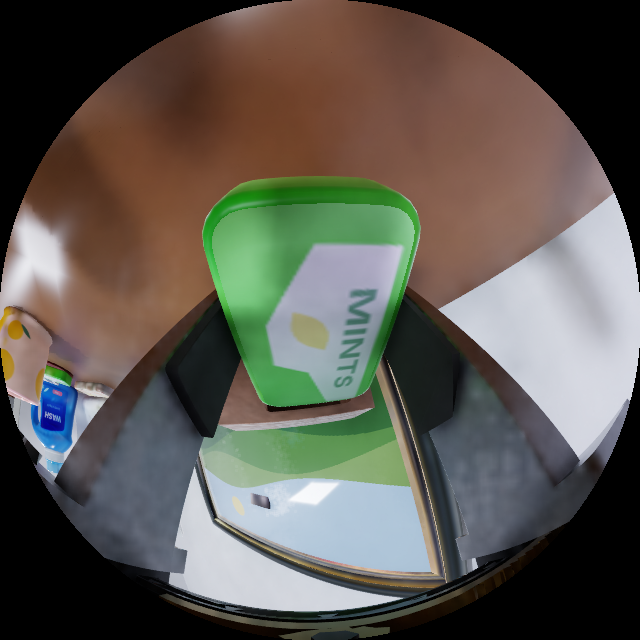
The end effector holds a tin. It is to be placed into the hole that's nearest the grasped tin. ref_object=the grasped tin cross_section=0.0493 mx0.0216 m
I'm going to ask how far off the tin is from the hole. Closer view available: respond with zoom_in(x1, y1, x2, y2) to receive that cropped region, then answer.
zoom_in(240, 140, 580, 480)
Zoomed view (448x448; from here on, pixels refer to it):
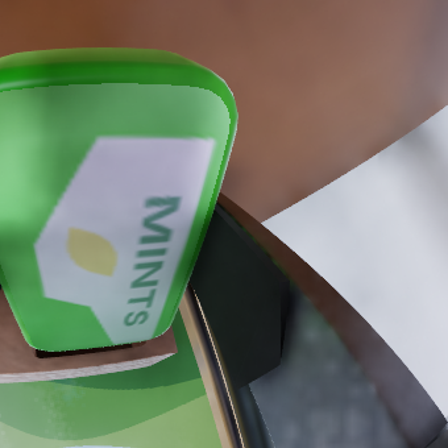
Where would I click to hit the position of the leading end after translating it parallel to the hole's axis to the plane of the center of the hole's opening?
(90, 337)
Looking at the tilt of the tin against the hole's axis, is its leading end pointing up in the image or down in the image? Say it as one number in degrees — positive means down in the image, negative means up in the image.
13
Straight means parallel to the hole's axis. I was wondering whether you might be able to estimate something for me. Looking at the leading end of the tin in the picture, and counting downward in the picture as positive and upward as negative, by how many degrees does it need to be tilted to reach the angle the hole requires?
-13°
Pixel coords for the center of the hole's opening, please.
(88, 327)
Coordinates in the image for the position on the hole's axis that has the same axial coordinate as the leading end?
(94, 311)
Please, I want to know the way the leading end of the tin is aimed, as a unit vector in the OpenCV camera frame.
[-0.02, 0.72, 0.70]
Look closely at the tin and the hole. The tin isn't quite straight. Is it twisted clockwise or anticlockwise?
clockwise
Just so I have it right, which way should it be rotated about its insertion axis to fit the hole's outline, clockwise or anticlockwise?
Anticlockwise
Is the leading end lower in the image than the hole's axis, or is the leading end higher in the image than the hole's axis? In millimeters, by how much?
5 mm lower
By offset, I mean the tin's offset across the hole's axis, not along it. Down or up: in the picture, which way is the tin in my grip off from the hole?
down
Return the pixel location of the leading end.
(96, 323)
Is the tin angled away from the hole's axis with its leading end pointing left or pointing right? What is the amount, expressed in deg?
7° right
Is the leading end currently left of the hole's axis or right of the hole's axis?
Right
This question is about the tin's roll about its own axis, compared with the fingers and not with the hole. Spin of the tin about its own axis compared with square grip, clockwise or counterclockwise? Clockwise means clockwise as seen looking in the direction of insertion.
Counterclockwise
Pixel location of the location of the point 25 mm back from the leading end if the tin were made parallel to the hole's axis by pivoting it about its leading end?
(106, 301)
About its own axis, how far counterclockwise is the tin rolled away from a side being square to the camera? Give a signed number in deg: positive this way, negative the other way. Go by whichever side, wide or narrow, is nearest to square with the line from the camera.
7
